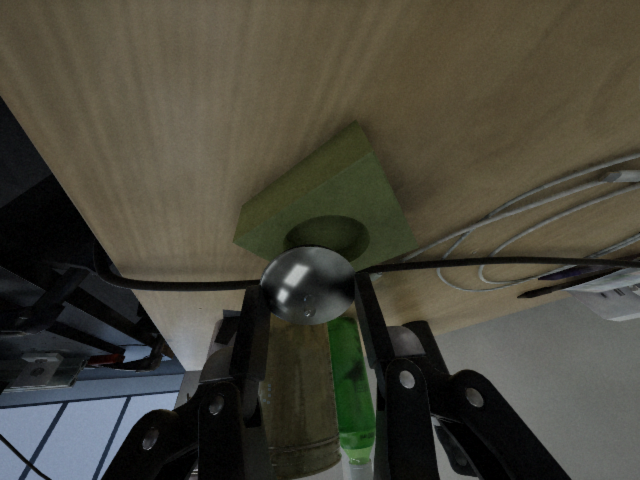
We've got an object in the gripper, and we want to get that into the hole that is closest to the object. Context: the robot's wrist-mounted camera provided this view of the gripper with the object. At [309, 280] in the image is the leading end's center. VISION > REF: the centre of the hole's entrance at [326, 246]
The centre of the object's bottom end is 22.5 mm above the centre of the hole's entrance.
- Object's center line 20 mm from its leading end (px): [309, 308]
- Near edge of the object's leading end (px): [304, 244]
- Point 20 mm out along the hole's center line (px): [330, 275]
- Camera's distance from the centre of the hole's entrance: 11.8 cm

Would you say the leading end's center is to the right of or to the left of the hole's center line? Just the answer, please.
Left

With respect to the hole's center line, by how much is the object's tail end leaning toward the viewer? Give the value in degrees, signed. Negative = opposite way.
26

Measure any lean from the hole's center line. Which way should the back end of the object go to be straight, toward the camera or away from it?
Away from the camera, by 26°.
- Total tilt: 26°
